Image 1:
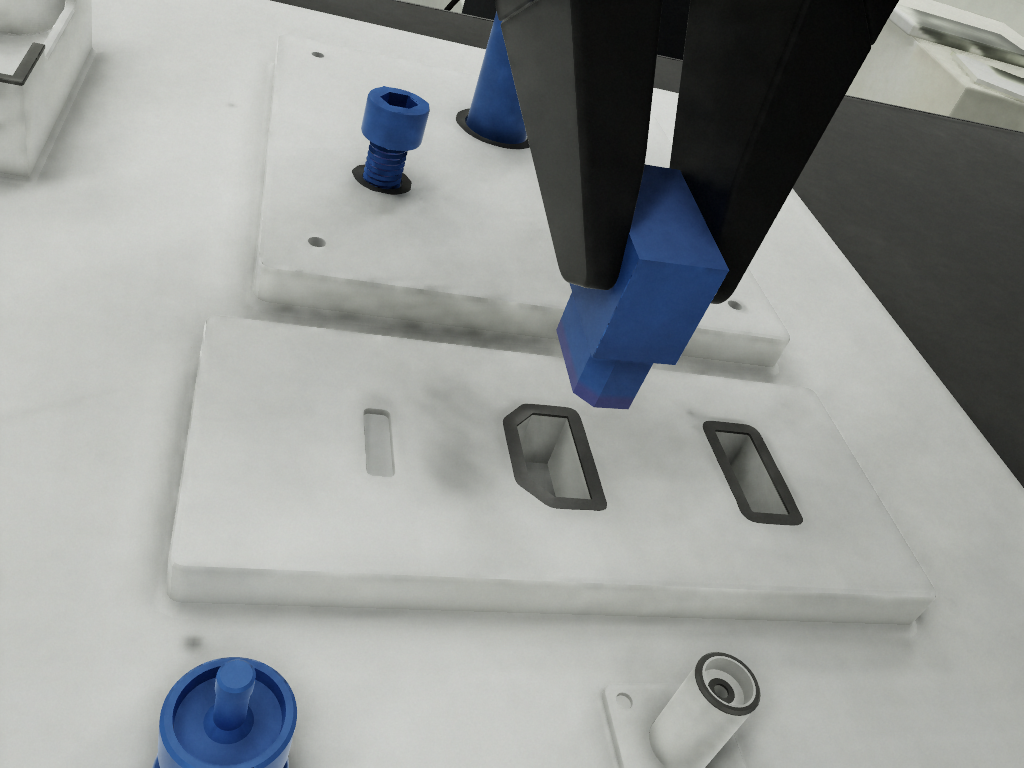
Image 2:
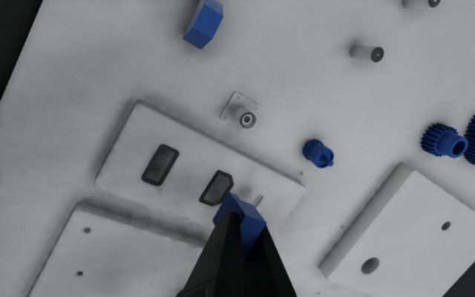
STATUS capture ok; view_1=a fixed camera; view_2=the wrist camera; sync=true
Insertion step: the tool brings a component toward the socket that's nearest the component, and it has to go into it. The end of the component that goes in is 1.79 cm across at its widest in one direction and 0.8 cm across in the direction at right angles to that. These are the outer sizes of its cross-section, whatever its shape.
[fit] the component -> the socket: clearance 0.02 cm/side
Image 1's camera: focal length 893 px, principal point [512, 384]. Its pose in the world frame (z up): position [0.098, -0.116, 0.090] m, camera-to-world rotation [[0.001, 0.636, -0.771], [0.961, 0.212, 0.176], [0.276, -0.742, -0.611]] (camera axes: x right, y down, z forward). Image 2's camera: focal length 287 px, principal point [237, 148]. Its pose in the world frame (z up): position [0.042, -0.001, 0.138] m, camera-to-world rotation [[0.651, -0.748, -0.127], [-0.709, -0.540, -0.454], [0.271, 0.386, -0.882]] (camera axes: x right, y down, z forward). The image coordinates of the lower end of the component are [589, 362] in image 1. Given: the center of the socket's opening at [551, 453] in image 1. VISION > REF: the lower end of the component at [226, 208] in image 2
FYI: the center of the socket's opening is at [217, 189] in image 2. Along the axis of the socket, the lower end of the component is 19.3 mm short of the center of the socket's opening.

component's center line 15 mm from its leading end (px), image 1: [625, 284]
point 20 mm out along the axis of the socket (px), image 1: [593, 358]
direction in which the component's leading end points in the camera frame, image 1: [-0.27, 0.68, 0.68]
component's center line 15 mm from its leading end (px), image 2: [235, 223]
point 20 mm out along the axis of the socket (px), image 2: [226, 209]
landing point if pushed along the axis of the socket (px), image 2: [218, 189]
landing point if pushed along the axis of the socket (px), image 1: [549, 454]

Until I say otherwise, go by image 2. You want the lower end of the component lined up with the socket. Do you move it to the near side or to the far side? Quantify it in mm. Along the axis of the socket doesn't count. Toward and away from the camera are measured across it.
0.2 mm to the near side

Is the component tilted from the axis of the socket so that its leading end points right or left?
left

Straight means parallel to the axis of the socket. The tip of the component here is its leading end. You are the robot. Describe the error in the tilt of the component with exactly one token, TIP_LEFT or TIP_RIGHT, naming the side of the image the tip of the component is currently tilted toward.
TIP_LEFT

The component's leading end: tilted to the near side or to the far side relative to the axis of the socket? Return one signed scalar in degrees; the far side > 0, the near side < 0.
2

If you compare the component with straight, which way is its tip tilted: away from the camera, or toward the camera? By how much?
Away from the camera, 2 degrees

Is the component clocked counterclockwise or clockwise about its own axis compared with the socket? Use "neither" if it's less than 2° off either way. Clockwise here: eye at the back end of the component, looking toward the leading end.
neither
